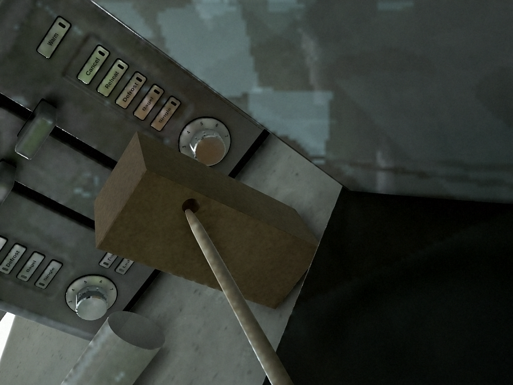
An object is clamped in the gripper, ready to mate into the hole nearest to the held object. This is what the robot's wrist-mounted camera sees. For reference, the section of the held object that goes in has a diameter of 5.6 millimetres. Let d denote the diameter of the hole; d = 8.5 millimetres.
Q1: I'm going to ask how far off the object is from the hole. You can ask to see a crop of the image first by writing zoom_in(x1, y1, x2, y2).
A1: zoom_in(140, 170, 240, 270)
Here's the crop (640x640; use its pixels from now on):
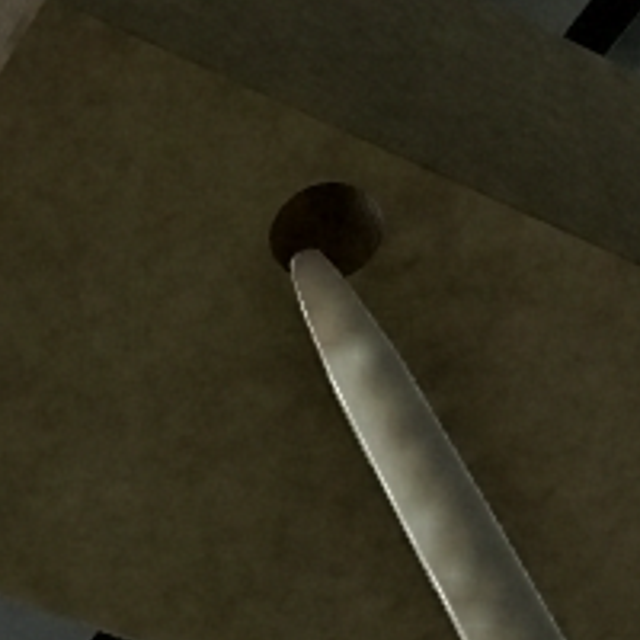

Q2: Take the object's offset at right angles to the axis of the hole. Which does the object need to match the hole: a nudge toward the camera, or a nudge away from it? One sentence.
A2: It needs a nudge toward the camera.

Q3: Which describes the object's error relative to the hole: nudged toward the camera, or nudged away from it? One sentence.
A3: It's nudged away from the camera.

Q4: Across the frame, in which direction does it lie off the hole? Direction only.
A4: left

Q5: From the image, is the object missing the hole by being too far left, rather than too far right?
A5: Yes

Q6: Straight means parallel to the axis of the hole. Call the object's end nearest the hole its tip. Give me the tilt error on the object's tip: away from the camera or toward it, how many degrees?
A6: Toward the camera, 6°

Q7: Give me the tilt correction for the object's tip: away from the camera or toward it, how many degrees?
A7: Away from the camera, 6°

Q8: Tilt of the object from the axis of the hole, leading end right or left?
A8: Left

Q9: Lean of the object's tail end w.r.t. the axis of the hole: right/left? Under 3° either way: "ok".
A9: Right

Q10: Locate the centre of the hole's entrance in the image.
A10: (327, 232)

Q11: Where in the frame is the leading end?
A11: (304, 258)

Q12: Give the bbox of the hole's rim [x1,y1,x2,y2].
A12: [269, 182, 383, 282]

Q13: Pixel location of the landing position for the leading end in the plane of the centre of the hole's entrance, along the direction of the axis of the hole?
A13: (301, 250)

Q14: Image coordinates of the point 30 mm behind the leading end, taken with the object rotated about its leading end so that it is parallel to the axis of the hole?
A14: (386, 492)

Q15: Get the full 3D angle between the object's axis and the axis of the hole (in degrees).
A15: 8°
